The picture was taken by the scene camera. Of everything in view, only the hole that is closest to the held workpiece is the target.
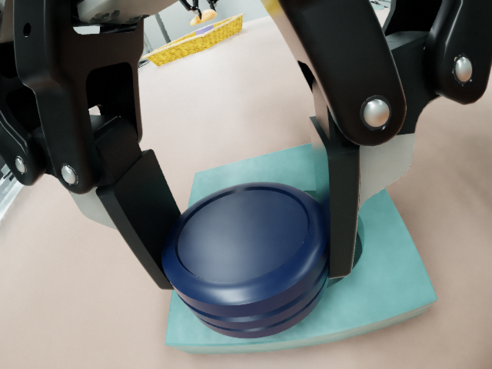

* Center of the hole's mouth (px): [302, 234]
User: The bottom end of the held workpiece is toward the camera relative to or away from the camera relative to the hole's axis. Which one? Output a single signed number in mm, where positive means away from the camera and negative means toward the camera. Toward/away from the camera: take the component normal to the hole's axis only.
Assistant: -14.0
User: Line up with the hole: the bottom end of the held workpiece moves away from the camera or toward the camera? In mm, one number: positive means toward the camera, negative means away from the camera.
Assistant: -14.0
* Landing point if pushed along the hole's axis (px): [262, 285]
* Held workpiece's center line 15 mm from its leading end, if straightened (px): [239, 247]
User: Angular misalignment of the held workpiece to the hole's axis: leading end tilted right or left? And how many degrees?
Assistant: 6 degrees left
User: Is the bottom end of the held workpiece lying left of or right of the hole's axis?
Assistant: Left
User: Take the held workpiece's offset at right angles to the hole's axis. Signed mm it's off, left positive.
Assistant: 19.7 mm
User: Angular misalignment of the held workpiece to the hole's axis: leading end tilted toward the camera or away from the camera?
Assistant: Toward
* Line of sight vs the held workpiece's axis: 39 degrees
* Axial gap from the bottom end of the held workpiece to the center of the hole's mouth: 10.4 mm
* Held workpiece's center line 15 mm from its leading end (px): [243, 238]
